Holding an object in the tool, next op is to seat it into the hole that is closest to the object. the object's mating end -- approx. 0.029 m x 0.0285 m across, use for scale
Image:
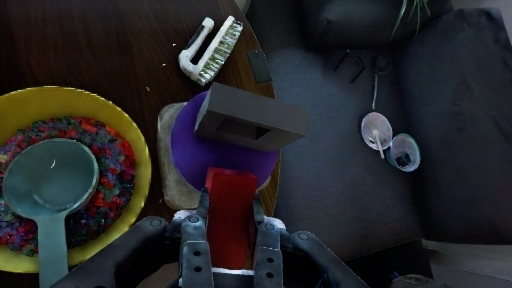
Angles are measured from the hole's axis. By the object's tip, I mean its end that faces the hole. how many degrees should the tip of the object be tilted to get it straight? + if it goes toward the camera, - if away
-16°

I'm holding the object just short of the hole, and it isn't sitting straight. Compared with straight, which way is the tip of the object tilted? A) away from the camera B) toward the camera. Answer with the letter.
B

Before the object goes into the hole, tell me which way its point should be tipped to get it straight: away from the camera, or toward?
Away

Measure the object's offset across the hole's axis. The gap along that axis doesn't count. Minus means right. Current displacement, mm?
1.7 mm
